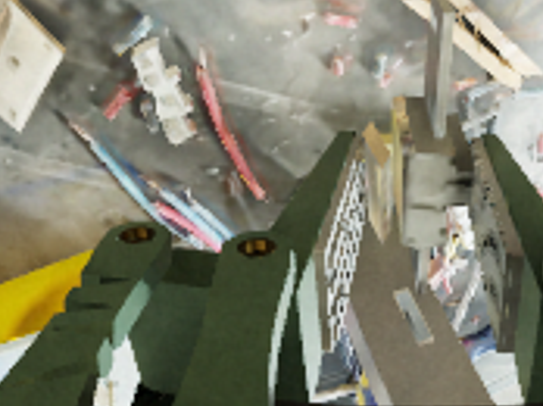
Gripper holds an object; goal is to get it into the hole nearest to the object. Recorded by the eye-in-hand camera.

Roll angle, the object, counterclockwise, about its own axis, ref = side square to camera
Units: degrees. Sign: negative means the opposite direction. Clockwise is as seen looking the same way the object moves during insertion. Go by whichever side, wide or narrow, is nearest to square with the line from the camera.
12
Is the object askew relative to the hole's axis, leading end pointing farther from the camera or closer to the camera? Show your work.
Leading end at (417,274)
50 mm back along its center line: (424,159)
If it were straight, that would be at (425,170)
The difference has a component of 12.4 px farther from the camera
At about 2.47 px/mm, that's 12.4 / 2.47 = 5.0 mm
Its tail end leans asin(5.0 / 50) = 6° that way, so its leading end points closer to the camera
Answer: Closer
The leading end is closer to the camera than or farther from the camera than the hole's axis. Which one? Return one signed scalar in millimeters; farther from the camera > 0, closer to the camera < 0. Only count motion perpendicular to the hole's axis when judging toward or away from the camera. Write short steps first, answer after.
Leading end at (417,274), hole at (412,316)
Gap along the axis ≈ 22.8 mm
Pushed straight in, it lands at (414,308)
Its miss has a component of 8.0 px farther from the camera
Scale that way ≈ 2.26 px/mm
Offset = 8.0 / 2.26 = 3.5 mm
Answer: 3.5
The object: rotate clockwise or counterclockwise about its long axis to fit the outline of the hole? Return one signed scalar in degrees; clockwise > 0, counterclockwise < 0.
-14
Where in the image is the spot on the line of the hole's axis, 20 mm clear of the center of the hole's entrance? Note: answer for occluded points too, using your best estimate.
(415,286)
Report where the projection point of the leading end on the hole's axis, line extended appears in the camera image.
(415,282)
